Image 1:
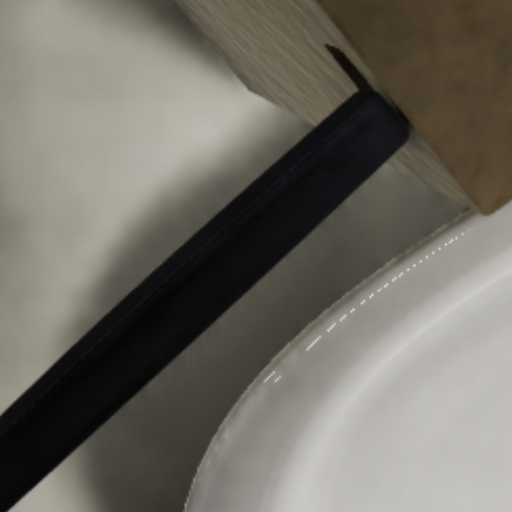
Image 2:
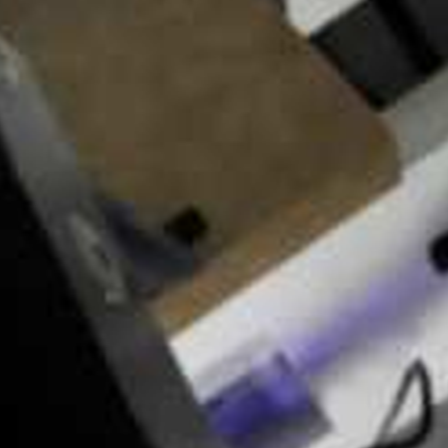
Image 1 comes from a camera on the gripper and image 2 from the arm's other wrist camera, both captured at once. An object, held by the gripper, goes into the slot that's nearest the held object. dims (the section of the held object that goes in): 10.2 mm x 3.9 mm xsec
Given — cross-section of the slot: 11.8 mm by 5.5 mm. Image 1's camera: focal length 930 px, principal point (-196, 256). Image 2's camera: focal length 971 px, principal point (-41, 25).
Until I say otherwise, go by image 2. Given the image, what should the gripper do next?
Tilt the object's back end 4° right and 4° up in the image, pivoting on its leading end. Twist it 15° counterclockwise, as seen from its back end. Move the object 6.1 mm up in the image. Then push it straight in.
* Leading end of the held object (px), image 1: (392, 108)
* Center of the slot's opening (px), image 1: (359, 80)
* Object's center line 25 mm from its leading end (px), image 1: (229, 257)
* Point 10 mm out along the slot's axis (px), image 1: (289, 135)
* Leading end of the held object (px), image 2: (178, 274)
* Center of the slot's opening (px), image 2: (173, 237)
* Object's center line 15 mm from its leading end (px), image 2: (148, 260)
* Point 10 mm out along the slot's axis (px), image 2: (158, 221)
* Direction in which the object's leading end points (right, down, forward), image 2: [0.48, 0.34, 0.81]
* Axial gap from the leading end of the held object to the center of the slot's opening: 0.4 mm
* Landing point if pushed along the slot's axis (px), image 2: (178, 274)
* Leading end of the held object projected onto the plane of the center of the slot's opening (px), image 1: (394, 106)

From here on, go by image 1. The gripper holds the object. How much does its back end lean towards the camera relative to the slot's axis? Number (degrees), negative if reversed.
-1
